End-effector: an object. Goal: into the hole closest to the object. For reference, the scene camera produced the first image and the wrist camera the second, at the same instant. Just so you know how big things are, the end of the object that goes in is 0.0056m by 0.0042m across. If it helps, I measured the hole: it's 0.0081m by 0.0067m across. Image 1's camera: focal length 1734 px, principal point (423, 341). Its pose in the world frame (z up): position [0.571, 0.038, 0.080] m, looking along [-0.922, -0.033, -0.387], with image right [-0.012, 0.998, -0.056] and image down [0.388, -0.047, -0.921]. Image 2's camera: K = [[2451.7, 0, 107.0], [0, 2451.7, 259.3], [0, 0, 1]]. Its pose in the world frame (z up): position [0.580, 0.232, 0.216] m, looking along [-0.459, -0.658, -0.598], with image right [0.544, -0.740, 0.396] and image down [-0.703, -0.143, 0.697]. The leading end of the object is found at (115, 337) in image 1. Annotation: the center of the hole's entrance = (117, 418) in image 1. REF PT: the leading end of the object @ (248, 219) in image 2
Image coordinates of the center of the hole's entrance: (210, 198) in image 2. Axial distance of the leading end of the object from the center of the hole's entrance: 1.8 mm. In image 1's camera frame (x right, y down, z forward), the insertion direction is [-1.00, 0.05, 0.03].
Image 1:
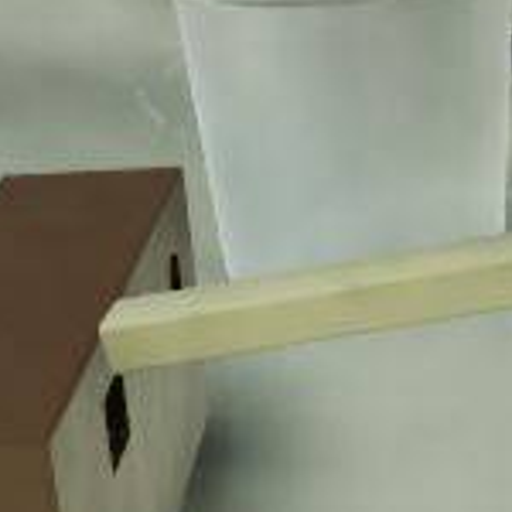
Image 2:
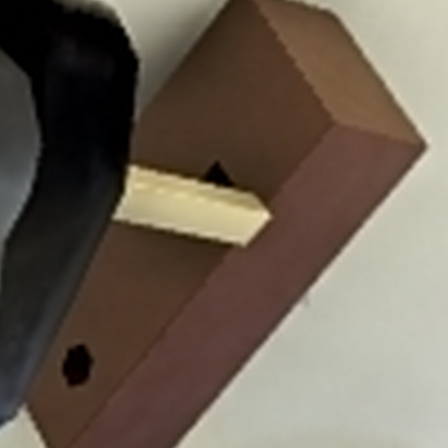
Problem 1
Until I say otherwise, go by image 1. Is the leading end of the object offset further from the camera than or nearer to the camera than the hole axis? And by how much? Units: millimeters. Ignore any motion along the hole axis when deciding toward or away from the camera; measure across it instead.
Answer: Nearer, 7.5 mm
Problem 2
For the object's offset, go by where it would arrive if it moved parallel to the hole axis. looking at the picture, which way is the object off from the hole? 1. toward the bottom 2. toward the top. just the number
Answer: 2
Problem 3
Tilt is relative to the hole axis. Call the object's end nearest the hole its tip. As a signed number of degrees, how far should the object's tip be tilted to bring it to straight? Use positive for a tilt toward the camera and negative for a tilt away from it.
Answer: +9.9°
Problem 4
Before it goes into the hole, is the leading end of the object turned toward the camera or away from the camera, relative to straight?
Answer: away
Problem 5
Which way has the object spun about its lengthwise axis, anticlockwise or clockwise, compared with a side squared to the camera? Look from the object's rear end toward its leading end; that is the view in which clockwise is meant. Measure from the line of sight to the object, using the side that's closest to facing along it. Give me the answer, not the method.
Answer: Anticlockwise
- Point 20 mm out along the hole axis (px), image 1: (359, 407)
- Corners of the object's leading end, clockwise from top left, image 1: (117, 298), (133, 346), (114, 376), (97, 328)
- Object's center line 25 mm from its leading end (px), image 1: (425, 284)
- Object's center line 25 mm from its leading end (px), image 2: (135, 196)
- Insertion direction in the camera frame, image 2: [0.74, 0.14, 0.66]
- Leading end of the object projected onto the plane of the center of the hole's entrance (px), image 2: (258, 221)
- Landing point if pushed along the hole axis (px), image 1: (93, 338)
